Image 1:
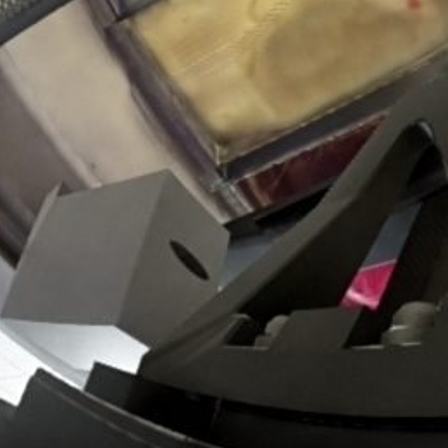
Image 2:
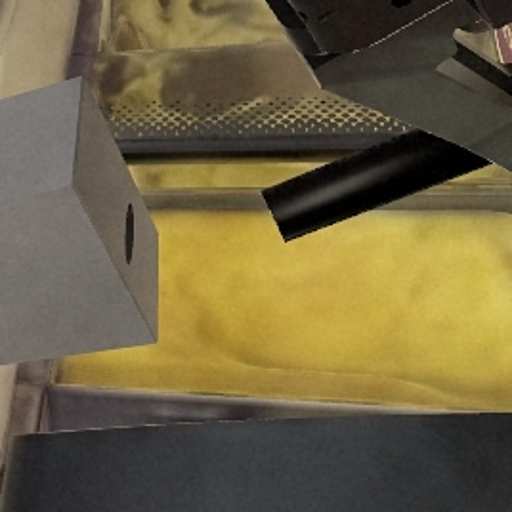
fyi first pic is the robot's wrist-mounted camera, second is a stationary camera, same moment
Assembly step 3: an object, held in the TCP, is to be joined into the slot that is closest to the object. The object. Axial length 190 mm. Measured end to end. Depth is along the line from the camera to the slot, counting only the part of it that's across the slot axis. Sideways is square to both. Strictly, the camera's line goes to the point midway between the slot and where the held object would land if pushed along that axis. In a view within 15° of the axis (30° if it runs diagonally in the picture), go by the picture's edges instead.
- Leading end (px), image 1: [275, 236]
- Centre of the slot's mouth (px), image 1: [190, 261]
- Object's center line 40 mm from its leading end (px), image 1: [401, 182]
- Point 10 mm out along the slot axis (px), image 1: [216, 257]
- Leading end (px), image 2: [272, 216]
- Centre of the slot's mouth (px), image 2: [129, 233]
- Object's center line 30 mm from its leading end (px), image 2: [423, 156]
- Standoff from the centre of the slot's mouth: 29.1 mm
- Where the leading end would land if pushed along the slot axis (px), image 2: [134, 242]
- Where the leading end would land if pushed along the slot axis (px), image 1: [192, 251]
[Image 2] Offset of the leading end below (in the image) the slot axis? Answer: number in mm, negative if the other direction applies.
+2.3
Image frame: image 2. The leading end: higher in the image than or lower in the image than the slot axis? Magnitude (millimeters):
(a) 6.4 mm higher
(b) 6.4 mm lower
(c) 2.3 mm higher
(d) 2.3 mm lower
d
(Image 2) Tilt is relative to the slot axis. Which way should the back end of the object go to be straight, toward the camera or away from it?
Toward the camera, by 8.1°.
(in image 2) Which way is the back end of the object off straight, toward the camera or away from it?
Away from the camera, by 8.1°.
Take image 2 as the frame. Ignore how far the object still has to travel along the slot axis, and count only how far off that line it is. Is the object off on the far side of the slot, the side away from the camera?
Yes
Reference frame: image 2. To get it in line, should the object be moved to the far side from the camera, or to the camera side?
To the camera side, 2.6 mm.
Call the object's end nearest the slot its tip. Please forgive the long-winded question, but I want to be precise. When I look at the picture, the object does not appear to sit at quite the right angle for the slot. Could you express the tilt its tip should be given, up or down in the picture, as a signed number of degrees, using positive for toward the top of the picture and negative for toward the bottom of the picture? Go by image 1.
+7.0°
